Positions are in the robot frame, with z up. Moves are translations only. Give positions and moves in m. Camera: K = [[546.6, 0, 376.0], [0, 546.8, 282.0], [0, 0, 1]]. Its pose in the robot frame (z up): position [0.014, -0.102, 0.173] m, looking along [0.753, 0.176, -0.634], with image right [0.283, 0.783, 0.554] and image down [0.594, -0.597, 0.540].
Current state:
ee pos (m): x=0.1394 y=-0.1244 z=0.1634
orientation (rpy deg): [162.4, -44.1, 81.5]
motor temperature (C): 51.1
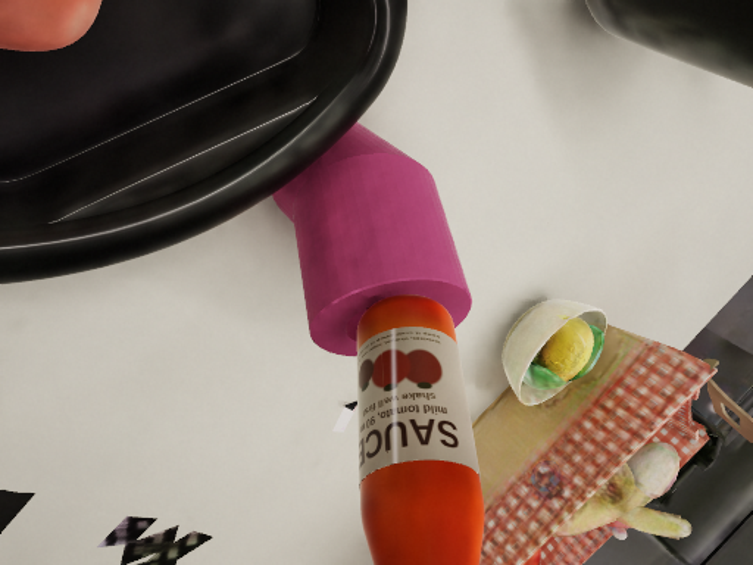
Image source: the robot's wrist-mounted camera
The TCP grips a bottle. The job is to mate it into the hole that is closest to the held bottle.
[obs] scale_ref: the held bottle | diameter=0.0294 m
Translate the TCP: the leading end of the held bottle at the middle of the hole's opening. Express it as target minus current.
x=0.0087 y=-0.0022 z=-0.0073
